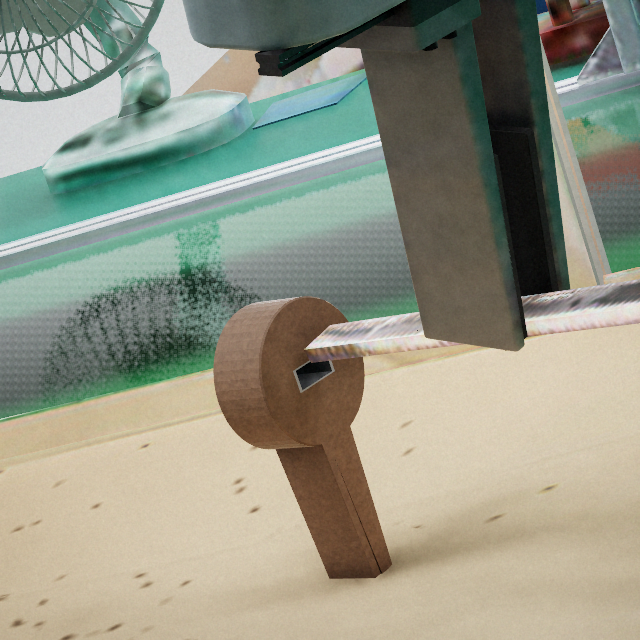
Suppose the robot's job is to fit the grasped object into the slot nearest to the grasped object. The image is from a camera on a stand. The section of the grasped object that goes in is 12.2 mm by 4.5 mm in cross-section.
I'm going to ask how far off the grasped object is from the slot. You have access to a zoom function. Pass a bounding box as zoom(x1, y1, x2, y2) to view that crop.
zoom(220, 260, 440, 480)
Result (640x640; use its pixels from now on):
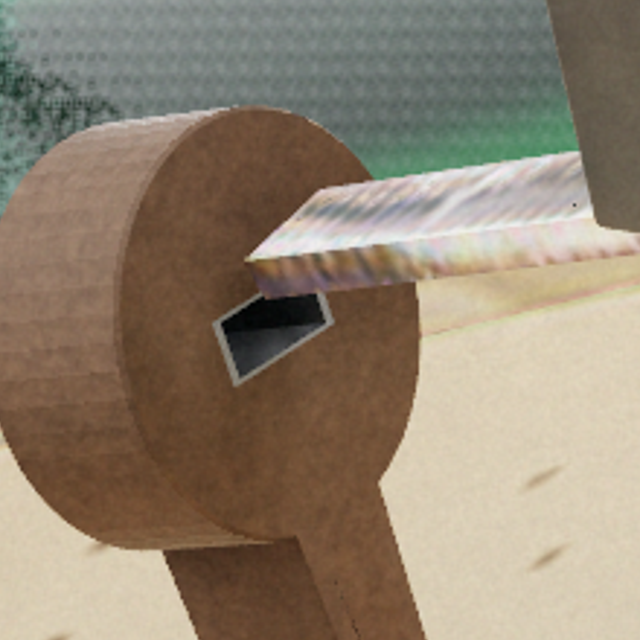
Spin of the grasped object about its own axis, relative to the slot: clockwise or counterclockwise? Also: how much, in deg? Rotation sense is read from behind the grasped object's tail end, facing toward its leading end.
counterclockwise, 12°
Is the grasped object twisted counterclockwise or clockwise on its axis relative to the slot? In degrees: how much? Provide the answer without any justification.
counterclockwise, 12°
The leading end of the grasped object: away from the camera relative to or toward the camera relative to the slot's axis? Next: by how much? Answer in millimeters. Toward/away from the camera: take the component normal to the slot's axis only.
toward, 0.8 mm
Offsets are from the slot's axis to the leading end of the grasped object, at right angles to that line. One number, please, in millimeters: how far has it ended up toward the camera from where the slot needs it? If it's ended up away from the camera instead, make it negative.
+0.8 mm
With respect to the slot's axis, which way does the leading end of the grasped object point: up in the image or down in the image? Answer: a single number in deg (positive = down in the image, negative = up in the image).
1
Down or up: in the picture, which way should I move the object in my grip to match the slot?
down
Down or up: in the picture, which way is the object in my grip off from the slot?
up
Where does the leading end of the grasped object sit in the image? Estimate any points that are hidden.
[287, 244]
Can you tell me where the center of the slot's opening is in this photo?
[273, 322]
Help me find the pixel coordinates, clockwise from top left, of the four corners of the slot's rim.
[219, 322], [307, 267], [326, 322], [240, 379]
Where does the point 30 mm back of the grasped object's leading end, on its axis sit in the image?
[513, 215]
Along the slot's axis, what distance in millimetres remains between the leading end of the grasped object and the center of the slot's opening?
3.7 mm
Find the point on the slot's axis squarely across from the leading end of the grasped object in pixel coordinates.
[301, 320]
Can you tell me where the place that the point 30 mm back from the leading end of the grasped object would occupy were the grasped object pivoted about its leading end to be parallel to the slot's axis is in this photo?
[516, 219]
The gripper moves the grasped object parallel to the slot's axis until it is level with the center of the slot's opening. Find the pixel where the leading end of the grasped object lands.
[260, 247]
